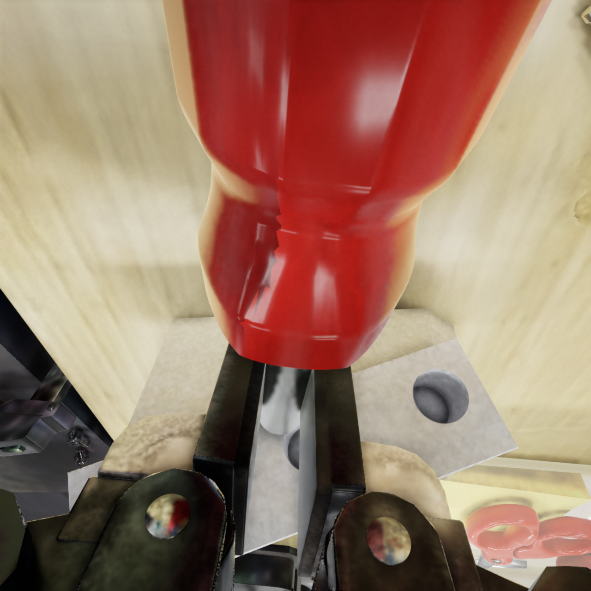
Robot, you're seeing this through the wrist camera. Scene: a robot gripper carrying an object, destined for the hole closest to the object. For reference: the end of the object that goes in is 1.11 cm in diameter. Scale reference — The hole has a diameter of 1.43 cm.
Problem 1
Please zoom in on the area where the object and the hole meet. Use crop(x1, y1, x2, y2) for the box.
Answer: crop(180, 290, 380, 490)
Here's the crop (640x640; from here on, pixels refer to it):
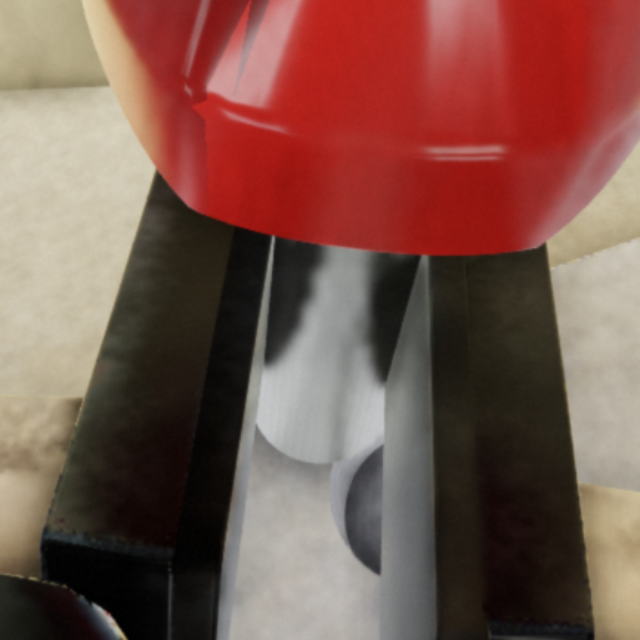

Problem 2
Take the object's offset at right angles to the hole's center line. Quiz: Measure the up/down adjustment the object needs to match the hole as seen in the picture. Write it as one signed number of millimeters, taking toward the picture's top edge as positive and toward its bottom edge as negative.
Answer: -6.6 mm

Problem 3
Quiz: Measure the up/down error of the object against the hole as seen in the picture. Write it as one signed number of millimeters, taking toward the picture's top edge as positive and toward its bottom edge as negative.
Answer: +6.6 mm

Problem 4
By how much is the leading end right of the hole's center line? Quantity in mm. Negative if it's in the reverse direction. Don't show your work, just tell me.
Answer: -7.8

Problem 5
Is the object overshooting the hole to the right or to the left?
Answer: left

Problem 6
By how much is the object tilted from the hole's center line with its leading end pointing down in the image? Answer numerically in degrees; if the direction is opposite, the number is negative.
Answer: +9

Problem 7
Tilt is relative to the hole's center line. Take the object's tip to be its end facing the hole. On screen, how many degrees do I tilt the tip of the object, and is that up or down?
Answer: 9°, up

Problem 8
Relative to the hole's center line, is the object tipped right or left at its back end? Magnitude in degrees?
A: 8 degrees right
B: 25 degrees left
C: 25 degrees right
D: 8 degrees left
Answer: A
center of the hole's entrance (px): (420, 487)
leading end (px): (319, 395)
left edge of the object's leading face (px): (249, 392)
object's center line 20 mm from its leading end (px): (337, 286)
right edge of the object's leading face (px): (389, 398)
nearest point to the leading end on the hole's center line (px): (419, 482)
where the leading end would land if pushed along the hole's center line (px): (322, 402)
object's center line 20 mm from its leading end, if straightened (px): (293, 333)
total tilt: 12 degrees
